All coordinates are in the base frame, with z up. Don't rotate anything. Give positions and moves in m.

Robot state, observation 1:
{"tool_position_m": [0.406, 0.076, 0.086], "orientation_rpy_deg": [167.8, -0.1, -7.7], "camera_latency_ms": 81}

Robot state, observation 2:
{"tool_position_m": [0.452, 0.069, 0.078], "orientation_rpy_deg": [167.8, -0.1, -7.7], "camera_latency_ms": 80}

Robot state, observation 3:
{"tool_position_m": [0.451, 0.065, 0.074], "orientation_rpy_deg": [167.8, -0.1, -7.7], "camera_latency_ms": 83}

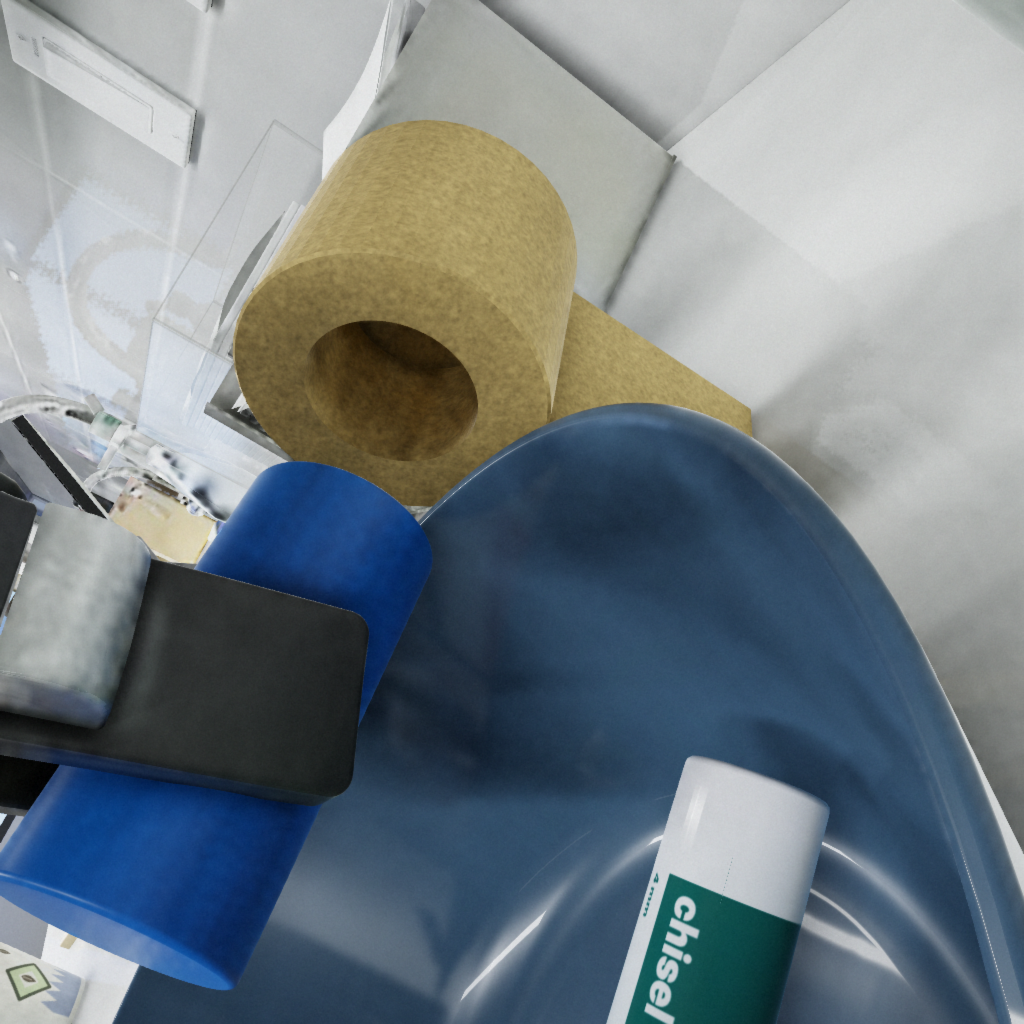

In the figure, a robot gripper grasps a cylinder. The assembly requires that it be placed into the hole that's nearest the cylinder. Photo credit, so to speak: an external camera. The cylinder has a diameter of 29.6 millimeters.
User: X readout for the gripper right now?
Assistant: 0.451
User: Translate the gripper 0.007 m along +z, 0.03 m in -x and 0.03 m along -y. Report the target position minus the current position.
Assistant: [-0.030, -0.030, 0.007]
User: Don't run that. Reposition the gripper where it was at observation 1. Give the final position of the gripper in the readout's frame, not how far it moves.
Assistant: [0.406, 0.076, 0.086]
